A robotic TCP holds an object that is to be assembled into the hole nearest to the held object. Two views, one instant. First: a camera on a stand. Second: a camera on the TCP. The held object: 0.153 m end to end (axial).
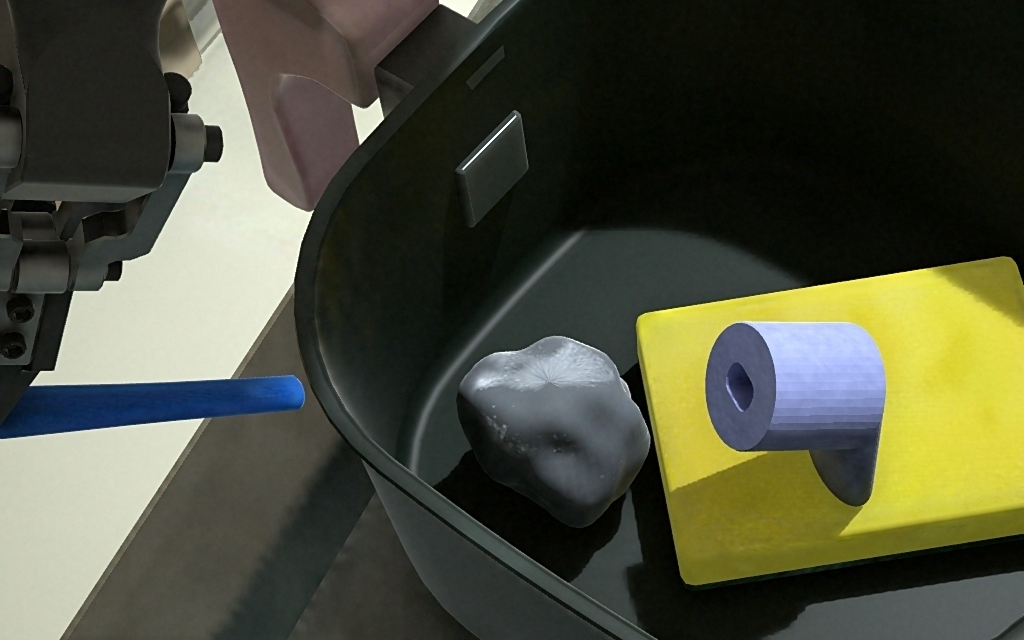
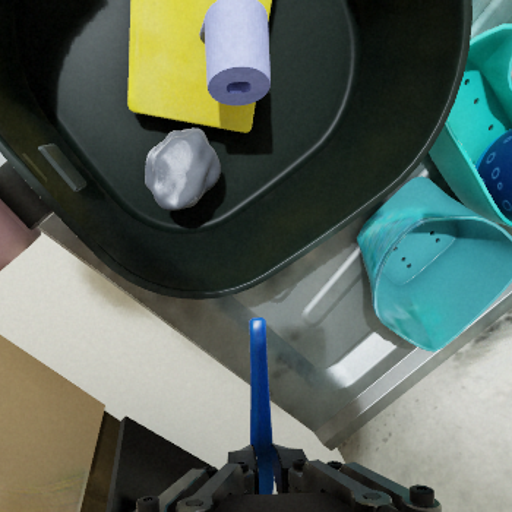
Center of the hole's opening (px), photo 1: [739, 386]
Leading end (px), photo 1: [301, 392]
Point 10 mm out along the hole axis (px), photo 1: [707, 386]
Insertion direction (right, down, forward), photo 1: [0.89, 0.01, 0.46]
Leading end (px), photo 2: [257, 317]
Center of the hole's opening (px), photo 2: [238, 87]
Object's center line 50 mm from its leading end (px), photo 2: [260, 407]
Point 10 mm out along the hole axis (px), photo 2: [239, 106]
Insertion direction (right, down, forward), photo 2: [-0.05, -1.00, -0.03]
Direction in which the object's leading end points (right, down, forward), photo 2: [-0.05, -0.99, -0.12]
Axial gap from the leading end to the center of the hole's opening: 124.1 mm
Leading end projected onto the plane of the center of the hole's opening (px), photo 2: [246, 82]
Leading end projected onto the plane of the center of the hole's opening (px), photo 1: [751, 388]

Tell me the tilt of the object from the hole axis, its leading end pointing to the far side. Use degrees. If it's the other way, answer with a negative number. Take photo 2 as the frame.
-5

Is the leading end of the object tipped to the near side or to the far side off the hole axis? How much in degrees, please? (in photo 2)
Near side, 5°

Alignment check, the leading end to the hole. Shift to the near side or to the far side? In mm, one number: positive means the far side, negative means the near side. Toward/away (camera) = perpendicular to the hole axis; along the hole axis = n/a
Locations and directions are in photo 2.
3.7

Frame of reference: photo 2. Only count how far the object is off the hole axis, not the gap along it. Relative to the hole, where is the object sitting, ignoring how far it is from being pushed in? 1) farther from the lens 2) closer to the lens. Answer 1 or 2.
2
